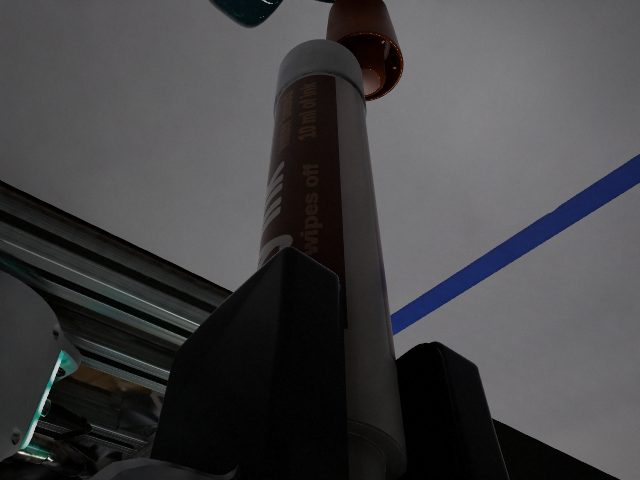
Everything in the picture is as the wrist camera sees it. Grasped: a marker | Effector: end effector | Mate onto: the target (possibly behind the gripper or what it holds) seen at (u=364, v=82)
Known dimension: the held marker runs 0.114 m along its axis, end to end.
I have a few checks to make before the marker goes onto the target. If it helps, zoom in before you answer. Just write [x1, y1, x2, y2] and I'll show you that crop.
[200, 20, 430, 250]
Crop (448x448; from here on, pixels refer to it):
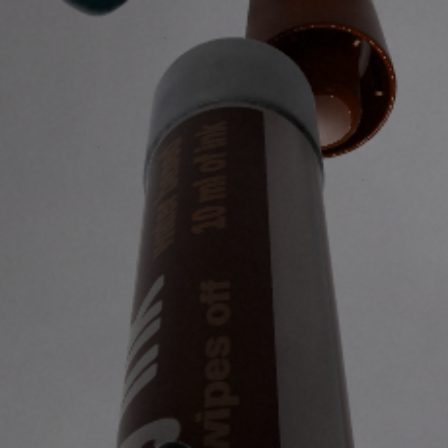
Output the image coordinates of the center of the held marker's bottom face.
(233, 116)
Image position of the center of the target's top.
(321, 121)
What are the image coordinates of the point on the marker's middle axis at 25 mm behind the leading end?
(234, 228)
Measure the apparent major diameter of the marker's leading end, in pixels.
165
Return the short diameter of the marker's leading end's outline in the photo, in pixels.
155
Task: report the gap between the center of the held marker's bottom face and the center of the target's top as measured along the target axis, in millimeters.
3.3
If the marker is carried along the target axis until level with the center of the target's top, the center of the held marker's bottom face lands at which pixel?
(233, 99)
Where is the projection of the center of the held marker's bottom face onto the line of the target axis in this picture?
(322, 137)
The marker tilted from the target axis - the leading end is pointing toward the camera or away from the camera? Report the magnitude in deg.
9 degrees away
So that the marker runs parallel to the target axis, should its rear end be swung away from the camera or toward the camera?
Away
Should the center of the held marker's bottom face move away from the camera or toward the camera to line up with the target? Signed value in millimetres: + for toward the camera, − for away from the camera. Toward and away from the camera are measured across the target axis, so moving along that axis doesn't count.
-3.4
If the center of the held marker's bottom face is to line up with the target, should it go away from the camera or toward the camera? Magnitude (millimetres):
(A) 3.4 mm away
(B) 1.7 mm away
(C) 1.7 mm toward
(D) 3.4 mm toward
A
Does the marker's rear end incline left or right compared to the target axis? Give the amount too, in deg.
1 degree right
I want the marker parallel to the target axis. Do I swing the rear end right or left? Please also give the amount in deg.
1 degree left
